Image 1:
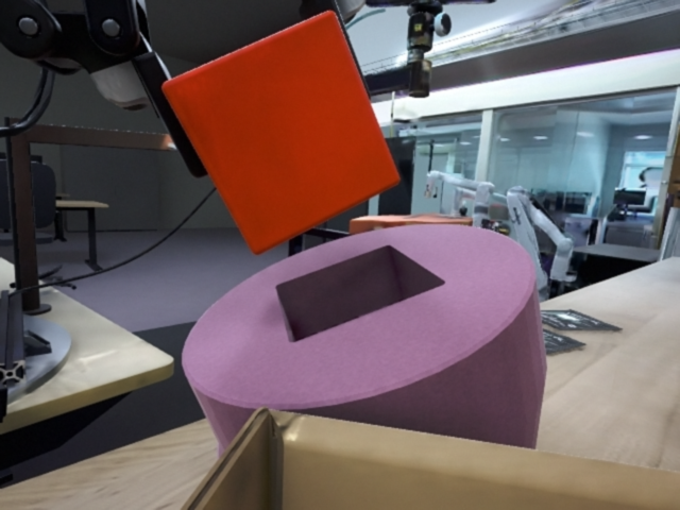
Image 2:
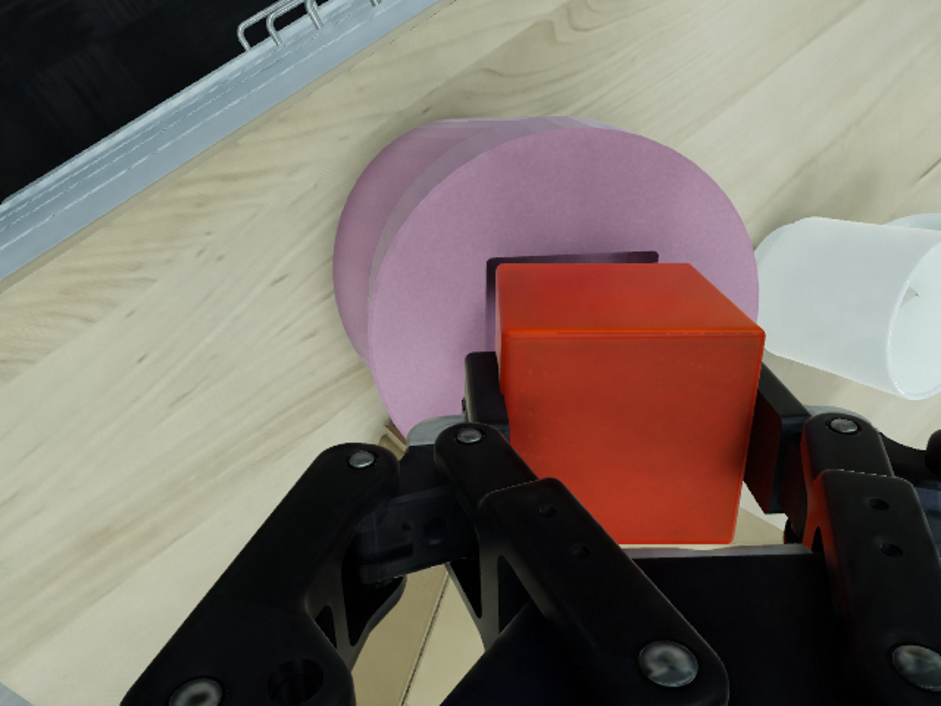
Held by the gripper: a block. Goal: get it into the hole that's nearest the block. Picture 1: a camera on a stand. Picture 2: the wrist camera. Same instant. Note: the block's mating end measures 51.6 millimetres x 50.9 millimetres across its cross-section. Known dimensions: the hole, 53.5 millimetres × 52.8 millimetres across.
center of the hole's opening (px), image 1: x=349, y=284
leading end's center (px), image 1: x=316, y=210
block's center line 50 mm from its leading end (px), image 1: x=250, y=73
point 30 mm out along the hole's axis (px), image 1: x=326, y=208
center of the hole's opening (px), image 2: x=569, y=335
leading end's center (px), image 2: x=588, y=352
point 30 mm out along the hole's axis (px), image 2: x=596, y=376
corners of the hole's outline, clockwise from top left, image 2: x=485, y=257, x=659, y=250, x=643, y=404, x=484, y=414
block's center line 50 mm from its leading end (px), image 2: x=620, y=441
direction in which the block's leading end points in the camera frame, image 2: [0.02, -0.37, 0.93]
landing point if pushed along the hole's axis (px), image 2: x=562, y=314
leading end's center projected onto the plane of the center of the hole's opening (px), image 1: x=338, y=280
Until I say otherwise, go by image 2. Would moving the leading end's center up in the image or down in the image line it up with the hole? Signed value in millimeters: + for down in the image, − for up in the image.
7
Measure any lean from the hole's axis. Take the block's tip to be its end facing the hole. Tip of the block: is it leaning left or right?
Right.
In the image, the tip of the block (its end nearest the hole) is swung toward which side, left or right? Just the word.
right
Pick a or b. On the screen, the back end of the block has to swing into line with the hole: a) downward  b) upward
a
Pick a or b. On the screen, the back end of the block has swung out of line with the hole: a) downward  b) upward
b
